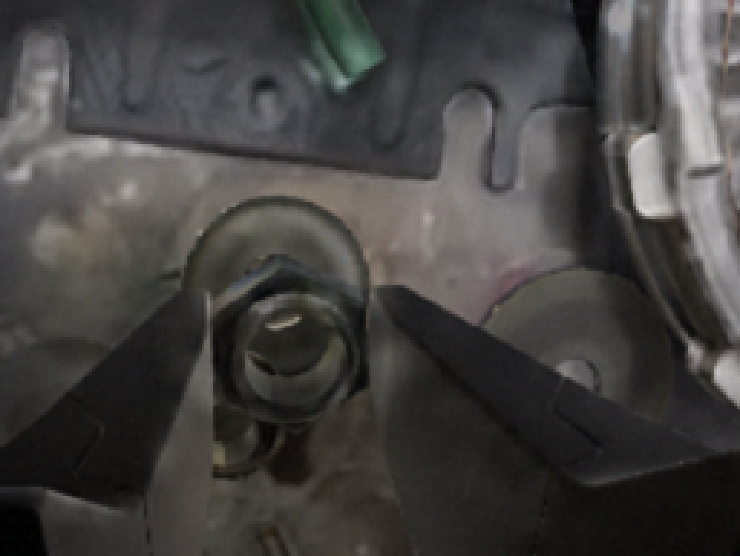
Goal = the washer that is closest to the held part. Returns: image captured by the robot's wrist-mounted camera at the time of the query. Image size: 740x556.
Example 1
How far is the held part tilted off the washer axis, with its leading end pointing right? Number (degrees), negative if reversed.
5.3
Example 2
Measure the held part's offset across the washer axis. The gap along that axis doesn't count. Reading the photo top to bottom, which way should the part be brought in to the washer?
Toward the top
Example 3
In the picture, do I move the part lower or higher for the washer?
Move it higher in the picture.
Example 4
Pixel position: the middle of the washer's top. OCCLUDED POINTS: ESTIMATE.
(277, 291)
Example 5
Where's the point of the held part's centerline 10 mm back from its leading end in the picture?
(292, 363)
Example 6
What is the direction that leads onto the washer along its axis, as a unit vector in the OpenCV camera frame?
[-0.17, -0.14, 0.98]
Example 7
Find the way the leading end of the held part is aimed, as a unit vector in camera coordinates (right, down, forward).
[-0.08, -0.26, 0.96]
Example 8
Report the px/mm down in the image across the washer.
6.5
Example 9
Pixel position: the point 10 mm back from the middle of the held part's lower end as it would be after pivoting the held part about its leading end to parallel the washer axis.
(300, 353)
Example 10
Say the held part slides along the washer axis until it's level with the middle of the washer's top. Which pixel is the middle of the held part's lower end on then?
(268, 312)
